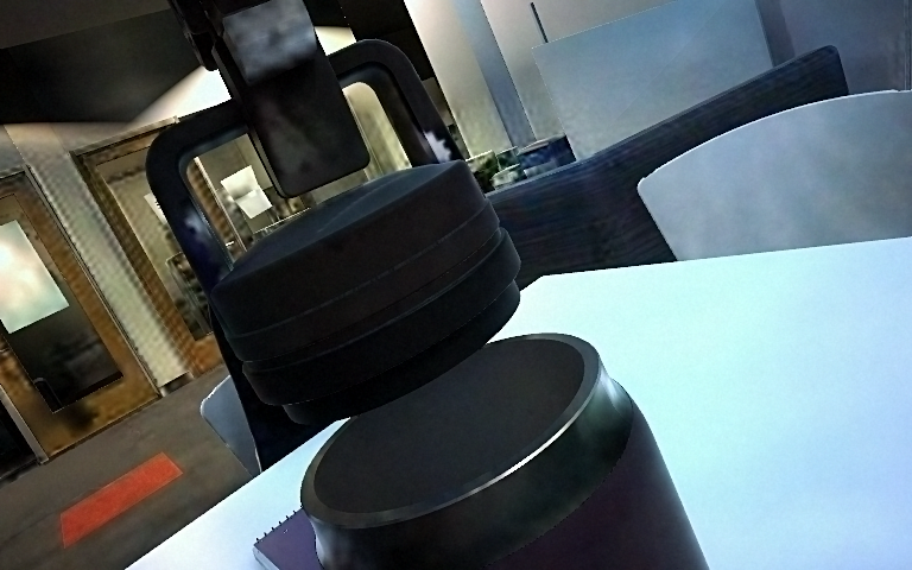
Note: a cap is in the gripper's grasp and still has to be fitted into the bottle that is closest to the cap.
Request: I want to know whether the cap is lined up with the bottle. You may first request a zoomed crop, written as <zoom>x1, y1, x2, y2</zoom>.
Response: <zoom>280, 100, 750, 570</zoom>
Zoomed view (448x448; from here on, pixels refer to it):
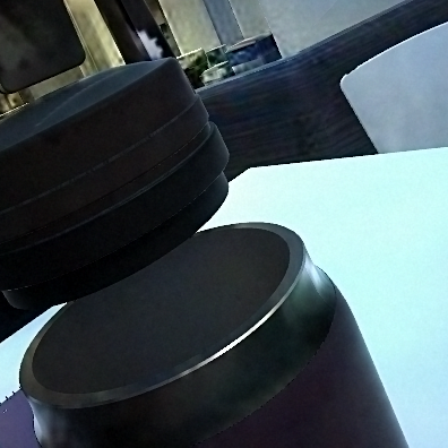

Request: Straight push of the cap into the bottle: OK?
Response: Not yet. Move the cap 2.3 mm right and 23.4 mm closer to the camera. Then push it straight in.
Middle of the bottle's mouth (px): [159, 298]
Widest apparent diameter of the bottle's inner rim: 286 px
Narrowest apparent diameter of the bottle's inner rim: 113 px
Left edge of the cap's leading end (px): [7, 294]
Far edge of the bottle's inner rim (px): [138, 259]
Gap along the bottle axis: 13.3 mm
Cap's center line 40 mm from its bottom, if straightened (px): [53, 107]
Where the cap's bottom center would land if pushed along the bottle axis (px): [137, 274]
